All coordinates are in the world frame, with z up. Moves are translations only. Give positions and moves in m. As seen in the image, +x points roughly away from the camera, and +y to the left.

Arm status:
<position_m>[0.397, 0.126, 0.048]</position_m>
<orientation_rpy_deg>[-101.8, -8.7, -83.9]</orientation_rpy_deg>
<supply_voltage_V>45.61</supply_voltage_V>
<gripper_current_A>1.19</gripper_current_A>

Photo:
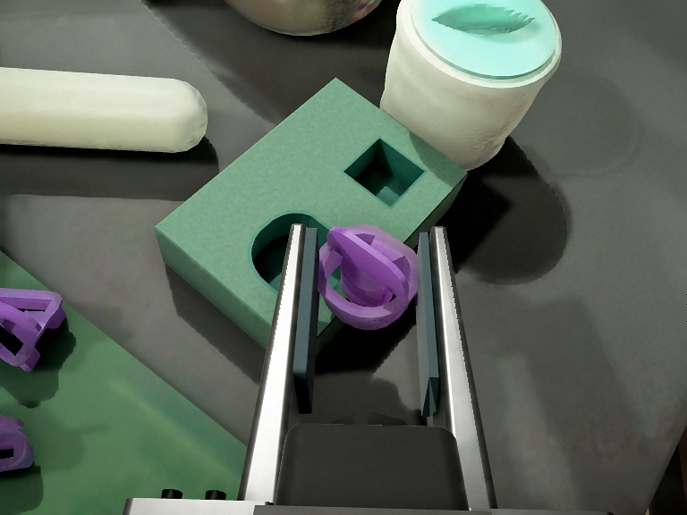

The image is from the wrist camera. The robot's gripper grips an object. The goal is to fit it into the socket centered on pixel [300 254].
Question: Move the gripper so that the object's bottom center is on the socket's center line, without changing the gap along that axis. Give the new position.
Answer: [0.410, 0.147, 0.048]
